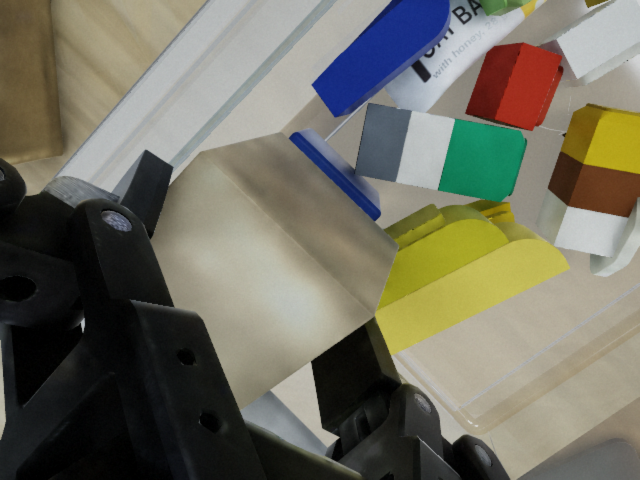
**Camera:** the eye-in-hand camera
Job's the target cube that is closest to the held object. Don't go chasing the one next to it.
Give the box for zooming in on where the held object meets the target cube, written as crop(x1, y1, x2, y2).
crop(50, 80, 440, 470)
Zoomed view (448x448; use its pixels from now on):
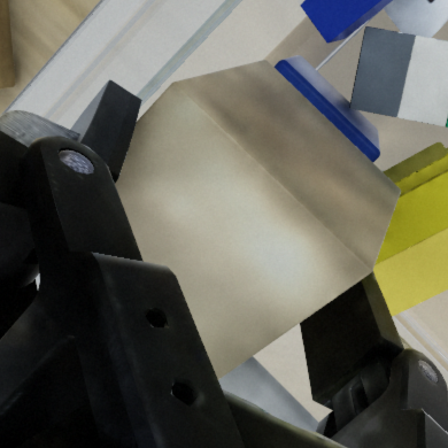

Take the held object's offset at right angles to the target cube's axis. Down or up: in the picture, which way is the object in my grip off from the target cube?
up

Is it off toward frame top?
Yes

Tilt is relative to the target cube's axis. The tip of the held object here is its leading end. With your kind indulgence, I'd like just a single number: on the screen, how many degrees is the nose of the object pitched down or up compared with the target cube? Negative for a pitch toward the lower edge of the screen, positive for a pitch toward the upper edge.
+4°

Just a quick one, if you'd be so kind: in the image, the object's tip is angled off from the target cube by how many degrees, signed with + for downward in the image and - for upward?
-4°

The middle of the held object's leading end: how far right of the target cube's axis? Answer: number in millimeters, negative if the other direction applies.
1.2

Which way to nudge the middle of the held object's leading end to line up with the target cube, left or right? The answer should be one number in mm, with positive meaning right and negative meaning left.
-1.2

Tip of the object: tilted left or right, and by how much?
Right by 9°

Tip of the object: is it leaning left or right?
Right.

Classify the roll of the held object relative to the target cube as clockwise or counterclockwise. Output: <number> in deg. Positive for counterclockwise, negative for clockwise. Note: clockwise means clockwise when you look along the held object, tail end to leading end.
-4

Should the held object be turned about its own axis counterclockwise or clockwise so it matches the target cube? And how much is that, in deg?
Counterclockwise, 4 degrees
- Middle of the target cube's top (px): (286,155)
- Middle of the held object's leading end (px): (266,184)
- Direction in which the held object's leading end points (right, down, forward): [0.25, -0.32, 0.91]
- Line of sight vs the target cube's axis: 15 degrees
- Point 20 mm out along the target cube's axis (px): (277,167)

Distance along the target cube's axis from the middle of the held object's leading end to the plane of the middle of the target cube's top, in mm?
Unclear when looking along the axis: roughly 34 to 56 mm. A side view would help.
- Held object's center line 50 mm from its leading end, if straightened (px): (223,247)
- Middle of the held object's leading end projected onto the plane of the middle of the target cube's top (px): (289,150)
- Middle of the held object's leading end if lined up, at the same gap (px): (262,191)
